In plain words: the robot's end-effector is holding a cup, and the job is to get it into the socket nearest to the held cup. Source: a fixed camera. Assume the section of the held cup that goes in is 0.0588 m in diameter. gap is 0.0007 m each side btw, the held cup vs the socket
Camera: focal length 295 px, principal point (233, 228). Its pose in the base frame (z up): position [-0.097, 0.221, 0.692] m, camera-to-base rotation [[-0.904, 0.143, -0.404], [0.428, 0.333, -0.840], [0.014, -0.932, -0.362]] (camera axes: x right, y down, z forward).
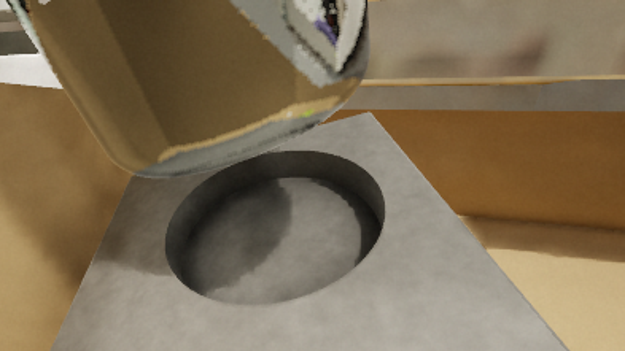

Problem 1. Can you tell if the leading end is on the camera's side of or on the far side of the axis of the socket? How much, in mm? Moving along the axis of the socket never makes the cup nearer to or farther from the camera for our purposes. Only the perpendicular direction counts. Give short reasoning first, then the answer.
Leading end at (238, 127), socket at (264, 209)
Gap along the axis ≈ 23.4 mm
Pushed straight in, it lands at (260, 202)
Its miss has a component of 8.5 px away from the camera
Scale that way ≈ 2.19 px/mm
Offset = 8.5 / 2.19 = 3.9 mm
Answer: 3.9 mm to the far side
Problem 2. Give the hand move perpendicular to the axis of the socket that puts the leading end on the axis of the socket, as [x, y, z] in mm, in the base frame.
[0.8, 3.6, -1.2]
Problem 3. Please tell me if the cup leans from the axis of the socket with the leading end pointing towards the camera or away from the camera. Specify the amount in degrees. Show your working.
If it were straight, the cup would be seen about 67° from end-on
It's seen about 76° from end-on
Its tail end leans 76 - 67 = 9° away from the camera, so its leading end points towards the camera
Answer: 9 degrees towards
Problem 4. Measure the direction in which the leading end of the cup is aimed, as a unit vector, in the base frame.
[-0.40, -0.03, -0.91]
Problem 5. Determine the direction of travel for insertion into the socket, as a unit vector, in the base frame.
[-0.42, -0.20, -0.88]
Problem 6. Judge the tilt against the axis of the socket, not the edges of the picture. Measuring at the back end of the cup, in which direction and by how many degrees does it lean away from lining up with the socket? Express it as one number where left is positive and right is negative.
+3°
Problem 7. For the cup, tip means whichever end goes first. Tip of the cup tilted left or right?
Right
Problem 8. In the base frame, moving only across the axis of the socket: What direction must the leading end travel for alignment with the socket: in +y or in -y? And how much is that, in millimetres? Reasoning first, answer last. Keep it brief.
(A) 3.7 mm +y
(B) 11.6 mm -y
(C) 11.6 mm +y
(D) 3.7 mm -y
Move right ≈ 0.5 mm, along [-0.85, 0.41, 0.32]
Move away from the camera ≈ -3.9 mm, along [-0.30, -0.89, 0.34]
y: 0.5 × 0.41 + -3.9 × -0.89 = 3.7 mm
Answer: A
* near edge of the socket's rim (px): (291, 299)
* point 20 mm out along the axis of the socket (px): (246, 147)
